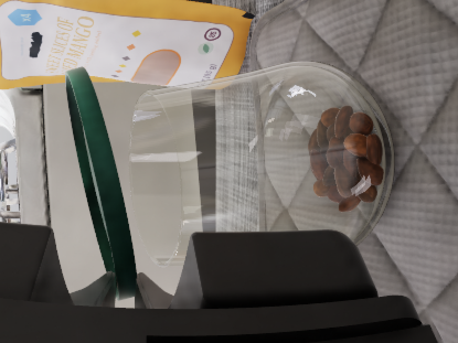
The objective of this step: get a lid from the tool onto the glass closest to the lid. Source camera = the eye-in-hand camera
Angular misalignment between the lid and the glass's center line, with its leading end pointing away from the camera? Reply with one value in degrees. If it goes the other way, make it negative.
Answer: -6

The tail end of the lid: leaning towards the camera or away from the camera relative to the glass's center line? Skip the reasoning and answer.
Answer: away

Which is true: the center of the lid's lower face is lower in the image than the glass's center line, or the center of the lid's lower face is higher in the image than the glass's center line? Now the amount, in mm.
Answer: higher, 0.4 mm

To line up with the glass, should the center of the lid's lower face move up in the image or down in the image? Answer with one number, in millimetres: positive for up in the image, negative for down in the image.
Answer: -0.4

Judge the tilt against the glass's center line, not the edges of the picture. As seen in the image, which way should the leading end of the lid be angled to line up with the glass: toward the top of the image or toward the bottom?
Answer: bottom

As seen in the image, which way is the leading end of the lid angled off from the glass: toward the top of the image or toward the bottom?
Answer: top

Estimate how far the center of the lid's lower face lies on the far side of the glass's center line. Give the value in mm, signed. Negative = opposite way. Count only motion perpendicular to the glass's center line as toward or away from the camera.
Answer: -0.9

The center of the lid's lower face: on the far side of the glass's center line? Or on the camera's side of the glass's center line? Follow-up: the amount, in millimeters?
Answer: camera's side, 0.9 mm

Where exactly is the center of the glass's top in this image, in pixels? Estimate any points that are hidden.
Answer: (150, 179)

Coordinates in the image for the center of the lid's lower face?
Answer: (105, 182)

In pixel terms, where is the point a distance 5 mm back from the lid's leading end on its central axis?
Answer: (92, 184)

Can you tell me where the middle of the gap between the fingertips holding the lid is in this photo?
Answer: (124, 281)

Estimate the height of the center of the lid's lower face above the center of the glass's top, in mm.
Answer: 18.1 mm

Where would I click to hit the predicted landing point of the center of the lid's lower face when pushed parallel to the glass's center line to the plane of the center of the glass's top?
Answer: (150, 178)
